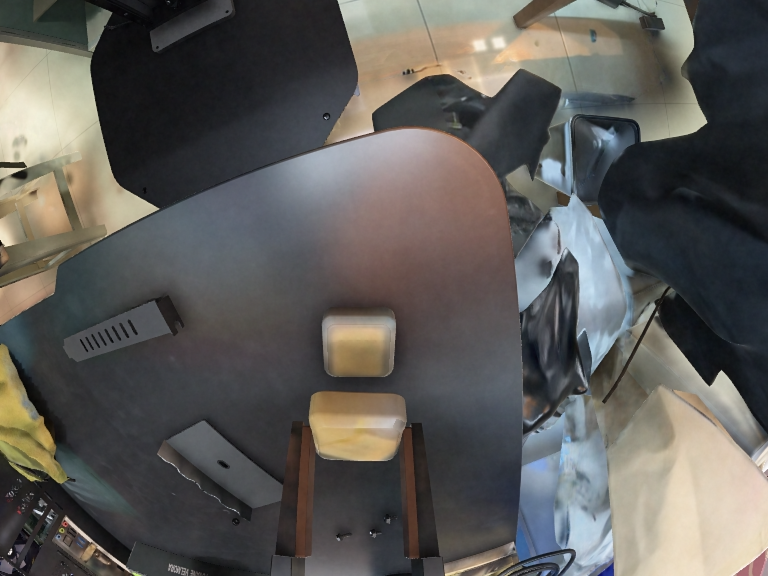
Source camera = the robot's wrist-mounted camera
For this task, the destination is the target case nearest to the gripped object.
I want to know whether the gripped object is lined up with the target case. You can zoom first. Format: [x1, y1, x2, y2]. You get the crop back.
[250, 280, 450, 480]
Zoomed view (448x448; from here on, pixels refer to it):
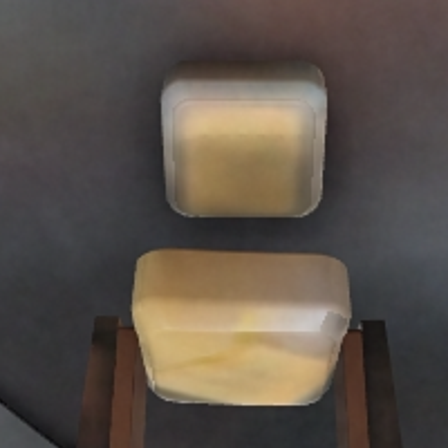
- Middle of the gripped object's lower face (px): (240, 303)
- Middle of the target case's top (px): (243, 161)
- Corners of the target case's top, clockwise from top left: (167, 95), (320, 97), (313, 220), (173, 219)
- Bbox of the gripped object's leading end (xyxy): [134, 243, 351, 348]
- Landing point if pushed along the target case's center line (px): (241, 187)
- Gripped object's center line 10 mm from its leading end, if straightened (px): (239, 345)
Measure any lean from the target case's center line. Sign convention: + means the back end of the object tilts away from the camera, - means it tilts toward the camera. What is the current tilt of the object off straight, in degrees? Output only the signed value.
+16
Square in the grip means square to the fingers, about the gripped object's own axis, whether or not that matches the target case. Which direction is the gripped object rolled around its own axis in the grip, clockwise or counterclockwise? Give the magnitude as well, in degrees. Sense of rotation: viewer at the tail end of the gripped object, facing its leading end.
Clockwise, 2°
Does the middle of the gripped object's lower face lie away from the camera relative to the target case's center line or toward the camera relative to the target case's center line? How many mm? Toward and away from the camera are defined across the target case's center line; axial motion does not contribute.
Away, 6.4 mm
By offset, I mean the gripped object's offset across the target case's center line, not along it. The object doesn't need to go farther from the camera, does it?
No, it doesn't.
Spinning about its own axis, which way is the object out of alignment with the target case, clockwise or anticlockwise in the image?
It's out clockwise.
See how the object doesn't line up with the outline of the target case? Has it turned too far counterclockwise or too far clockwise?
clockwise
